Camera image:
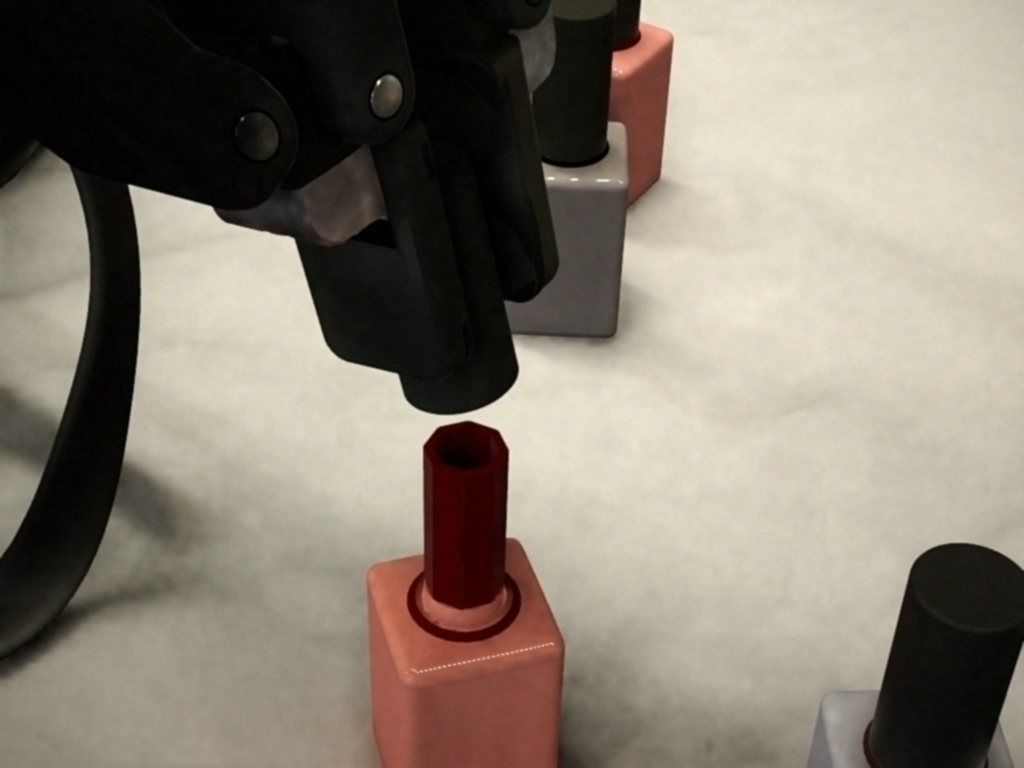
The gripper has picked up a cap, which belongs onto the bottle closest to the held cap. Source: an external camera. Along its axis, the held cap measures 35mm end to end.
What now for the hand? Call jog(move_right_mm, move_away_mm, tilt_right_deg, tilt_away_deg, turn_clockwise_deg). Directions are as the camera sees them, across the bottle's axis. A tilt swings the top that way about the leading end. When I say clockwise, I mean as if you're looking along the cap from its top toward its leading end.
jog(0.8, 1.3, 12, -4, 0)

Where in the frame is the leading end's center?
[461, 379]

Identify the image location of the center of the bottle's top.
[466, 448]

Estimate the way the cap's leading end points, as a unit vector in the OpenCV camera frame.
[0.19, 0.80, 0.58]

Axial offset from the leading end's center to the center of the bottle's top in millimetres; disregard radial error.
14.3 mm

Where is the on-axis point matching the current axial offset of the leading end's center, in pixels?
[467, 374]

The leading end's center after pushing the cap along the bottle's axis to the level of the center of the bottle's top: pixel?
[460, 454]
